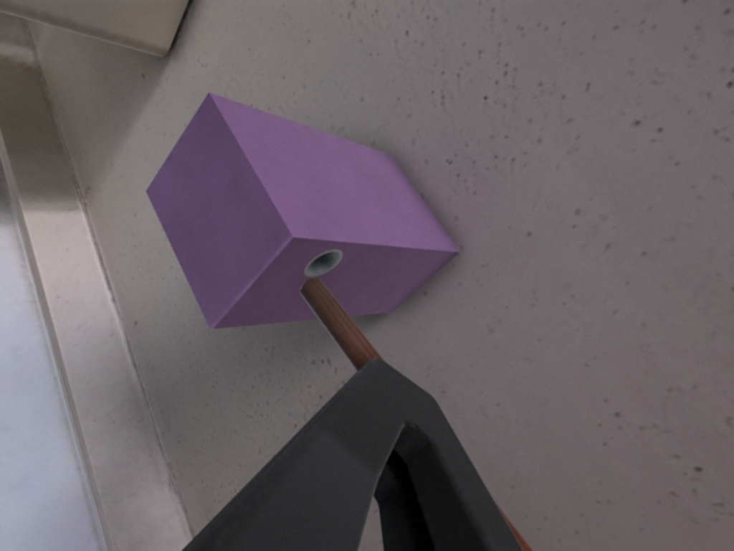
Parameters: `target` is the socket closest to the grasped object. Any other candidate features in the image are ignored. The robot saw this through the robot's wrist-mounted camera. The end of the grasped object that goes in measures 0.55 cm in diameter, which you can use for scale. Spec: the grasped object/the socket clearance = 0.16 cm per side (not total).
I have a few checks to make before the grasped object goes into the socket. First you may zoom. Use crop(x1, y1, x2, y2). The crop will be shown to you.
crop(170, 160, 410, 400)
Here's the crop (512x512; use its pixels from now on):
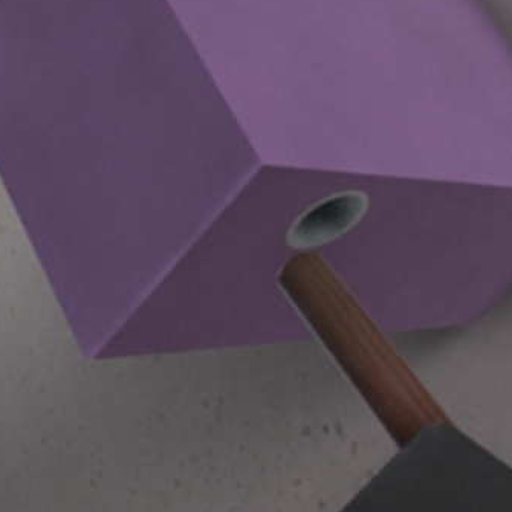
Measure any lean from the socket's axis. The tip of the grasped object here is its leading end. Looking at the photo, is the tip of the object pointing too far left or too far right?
It's pointing too far left.
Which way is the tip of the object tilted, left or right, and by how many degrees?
Left, 7 degrees
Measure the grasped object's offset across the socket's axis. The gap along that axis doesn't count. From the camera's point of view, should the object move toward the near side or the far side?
Toward the far side.
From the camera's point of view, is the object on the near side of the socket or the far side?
The near side.
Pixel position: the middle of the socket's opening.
(328, 220)
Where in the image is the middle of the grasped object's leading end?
(295, 263)
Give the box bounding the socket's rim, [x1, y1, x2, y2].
[292, 195, 362, 244]
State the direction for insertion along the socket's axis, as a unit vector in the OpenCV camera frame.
[-0.49, -0.79, 0.37]
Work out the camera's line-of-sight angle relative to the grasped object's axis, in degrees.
68°
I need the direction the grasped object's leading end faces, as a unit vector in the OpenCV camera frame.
[-0.60, -0.74, 0.32]
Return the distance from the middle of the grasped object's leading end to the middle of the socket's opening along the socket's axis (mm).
10.7 mm
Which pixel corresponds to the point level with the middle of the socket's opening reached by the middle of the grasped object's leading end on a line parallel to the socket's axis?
(244, 174)
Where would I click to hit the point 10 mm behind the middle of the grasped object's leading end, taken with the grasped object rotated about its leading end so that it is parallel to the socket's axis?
(346, 353)
